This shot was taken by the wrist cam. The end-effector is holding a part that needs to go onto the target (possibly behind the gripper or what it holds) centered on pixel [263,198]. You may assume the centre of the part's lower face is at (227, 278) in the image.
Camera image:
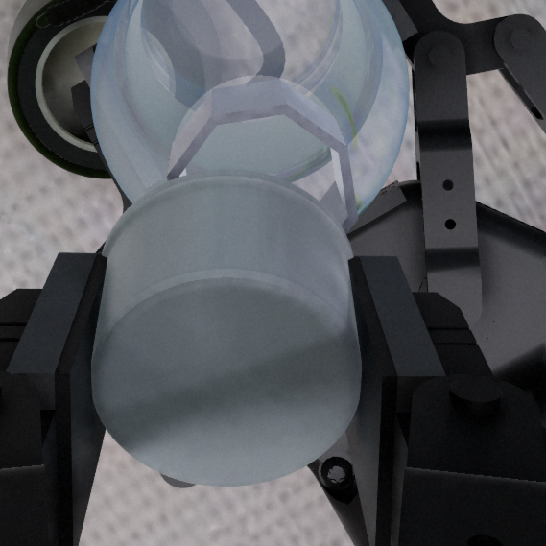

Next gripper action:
Tilt the part's rear end 14 deg toward the camera, pivoting on its leading end. Shift the part 5.4 mm right and 8.5 mm toward the camera. Then push it straight on.
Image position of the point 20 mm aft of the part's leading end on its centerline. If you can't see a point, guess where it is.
(226, 380)
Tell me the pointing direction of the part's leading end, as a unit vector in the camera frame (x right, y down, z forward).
[-0.01, -0.43, 0.90]
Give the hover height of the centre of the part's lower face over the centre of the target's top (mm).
7.5 mm
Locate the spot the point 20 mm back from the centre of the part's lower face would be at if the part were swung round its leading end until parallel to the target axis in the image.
(228, 342)
